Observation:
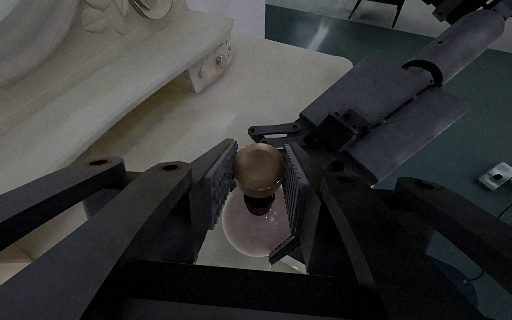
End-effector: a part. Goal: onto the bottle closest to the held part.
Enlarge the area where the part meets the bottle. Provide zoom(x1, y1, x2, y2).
zoom(200, 130, 300, 230)
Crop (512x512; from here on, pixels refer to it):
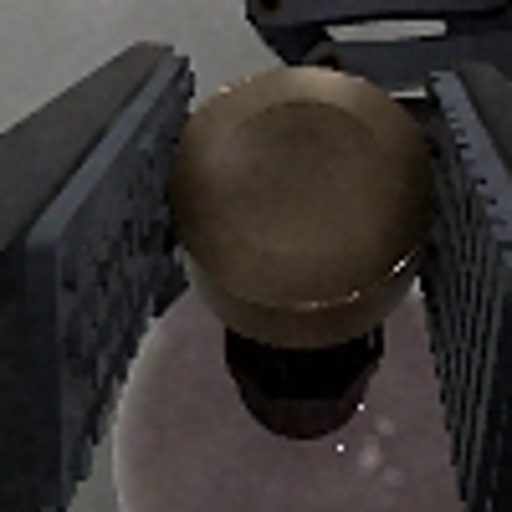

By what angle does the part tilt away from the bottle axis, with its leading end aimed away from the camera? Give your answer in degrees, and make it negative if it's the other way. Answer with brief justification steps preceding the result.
If it were straight, the part would be seen about 24° from end-on
It's seen about 24° from end-on
Its rear end leans 24 - 24 = 0°
=> 0

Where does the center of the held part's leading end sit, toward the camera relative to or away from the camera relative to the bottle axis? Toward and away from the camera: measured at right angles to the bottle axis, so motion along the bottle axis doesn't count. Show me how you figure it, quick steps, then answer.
Leading end at (301, 232), bottle at (303, 319)
Gap along the axis ≈ 23.0 mm
Pushed straight on, it lands at (300, 298)
Its miss has a component of 20.5 px away from the camera
Scale that way ≈ 6.75 px/mm
Offset = 20.5 / 6.75 = 3.0 mm
=> Away
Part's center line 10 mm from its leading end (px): (302, 194)
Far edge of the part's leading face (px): (301, 127)
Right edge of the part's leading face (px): (422, 233)
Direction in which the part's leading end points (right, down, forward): [0.00, 0.49, 0.87]
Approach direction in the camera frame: [0.01, 0.49, 0.87]
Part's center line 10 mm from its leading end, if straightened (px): (301, 194)
